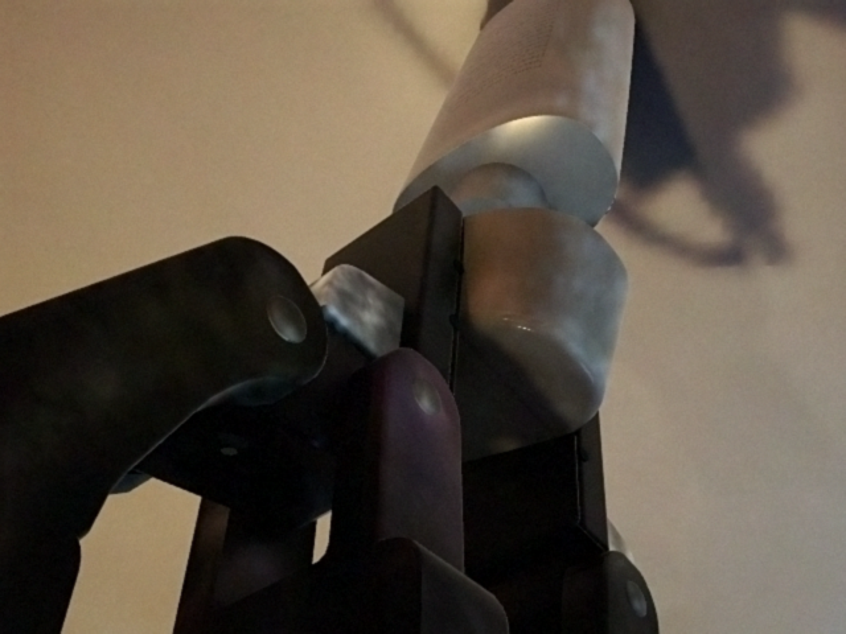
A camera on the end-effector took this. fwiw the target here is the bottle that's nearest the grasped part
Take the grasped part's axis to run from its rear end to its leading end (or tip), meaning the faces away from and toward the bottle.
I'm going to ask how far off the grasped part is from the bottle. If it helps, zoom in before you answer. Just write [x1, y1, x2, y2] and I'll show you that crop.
[340, 100, 800, 560]
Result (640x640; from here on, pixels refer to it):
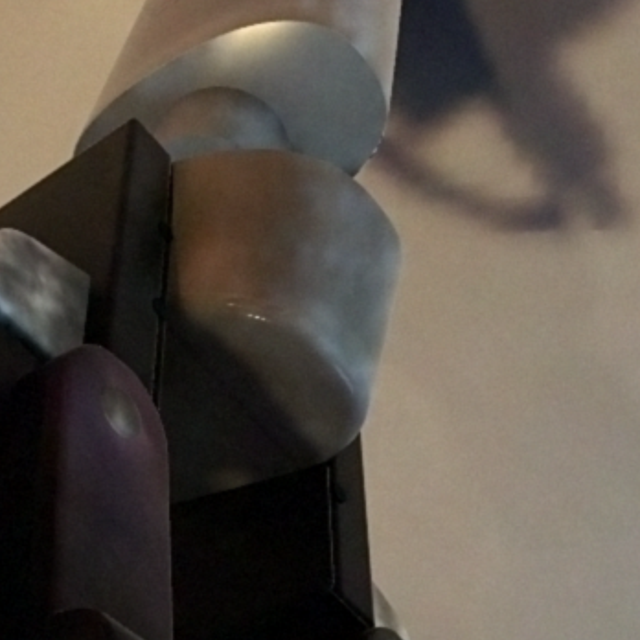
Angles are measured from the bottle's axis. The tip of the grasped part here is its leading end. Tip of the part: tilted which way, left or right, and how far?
3° to the right
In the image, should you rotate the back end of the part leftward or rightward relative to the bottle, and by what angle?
Rightward, 3°
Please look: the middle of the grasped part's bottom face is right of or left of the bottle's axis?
Right
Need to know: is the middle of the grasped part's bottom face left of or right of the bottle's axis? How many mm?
1.6 mm right
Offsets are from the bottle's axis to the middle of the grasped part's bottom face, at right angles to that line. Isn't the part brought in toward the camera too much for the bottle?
Yes
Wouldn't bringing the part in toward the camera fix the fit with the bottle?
No
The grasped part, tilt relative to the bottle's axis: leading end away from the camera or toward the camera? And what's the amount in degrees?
13° toward
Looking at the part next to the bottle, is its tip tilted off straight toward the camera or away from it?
Its tip is tilted off toward the camera.
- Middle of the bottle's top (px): (205, 200)
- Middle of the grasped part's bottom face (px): (199, 271)
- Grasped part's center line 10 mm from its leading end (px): (175, 339)
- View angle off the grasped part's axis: 48°
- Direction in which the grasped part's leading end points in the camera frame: [0.29, -0.71, 0.64]
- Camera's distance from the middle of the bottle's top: 16.9 cm
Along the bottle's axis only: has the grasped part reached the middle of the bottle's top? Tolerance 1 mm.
No
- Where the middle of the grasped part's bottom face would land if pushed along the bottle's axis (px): (231, 159)
